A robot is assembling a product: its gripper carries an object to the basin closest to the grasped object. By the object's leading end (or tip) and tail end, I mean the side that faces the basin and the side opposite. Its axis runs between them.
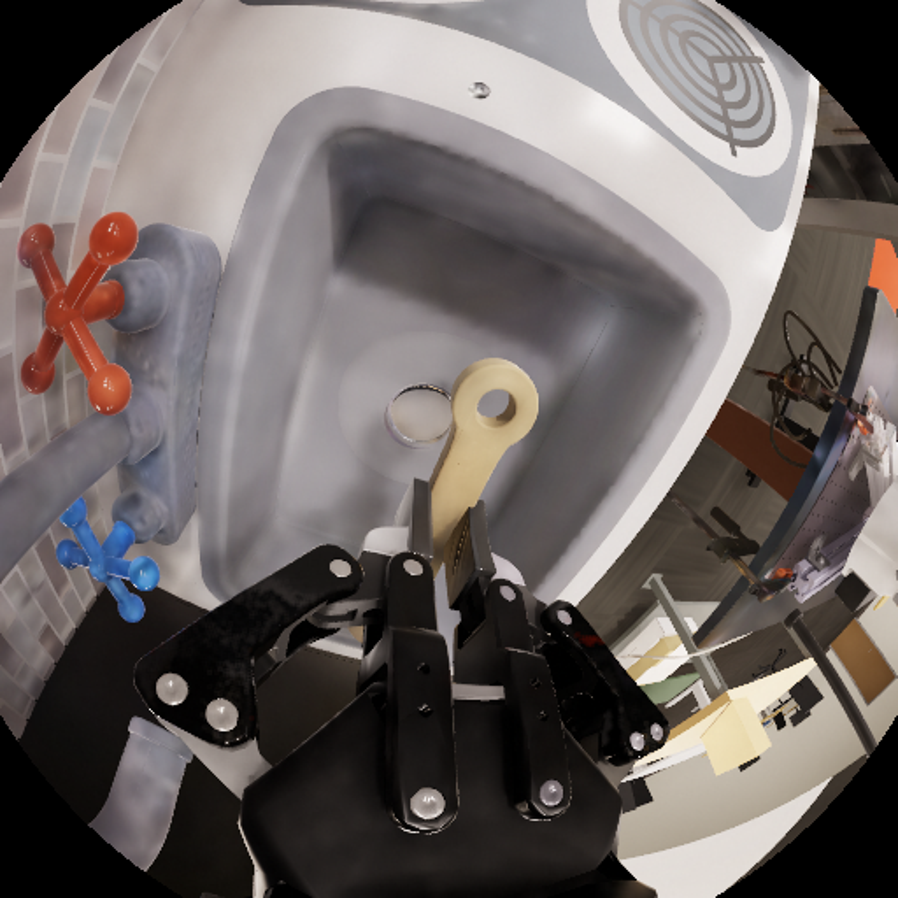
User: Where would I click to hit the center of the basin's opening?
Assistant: (421, 486)
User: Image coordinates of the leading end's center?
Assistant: (423, 541)
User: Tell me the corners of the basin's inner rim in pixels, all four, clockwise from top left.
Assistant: (322, 112), (717, 313), (478, 660), (222, 594)
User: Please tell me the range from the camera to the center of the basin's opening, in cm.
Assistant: 13.8 cm
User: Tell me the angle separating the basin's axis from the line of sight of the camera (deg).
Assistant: 33°
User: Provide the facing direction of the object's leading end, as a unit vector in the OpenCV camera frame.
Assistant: [-0.05, -0.45, 0.89]
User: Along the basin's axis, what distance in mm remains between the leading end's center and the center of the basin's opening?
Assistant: 3.8 mm
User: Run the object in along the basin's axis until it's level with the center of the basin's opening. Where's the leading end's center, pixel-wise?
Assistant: (423, 535)
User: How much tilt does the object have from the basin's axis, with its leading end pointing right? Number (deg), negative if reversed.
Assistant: 0
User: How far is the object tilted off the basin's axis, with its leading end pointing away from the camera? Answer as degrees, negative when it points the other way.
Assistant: 0
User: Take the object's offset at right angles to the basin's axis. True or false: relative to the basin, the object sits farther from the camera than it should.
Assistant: True
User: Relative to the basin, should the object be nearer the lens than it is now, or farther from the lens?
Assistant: Nearer
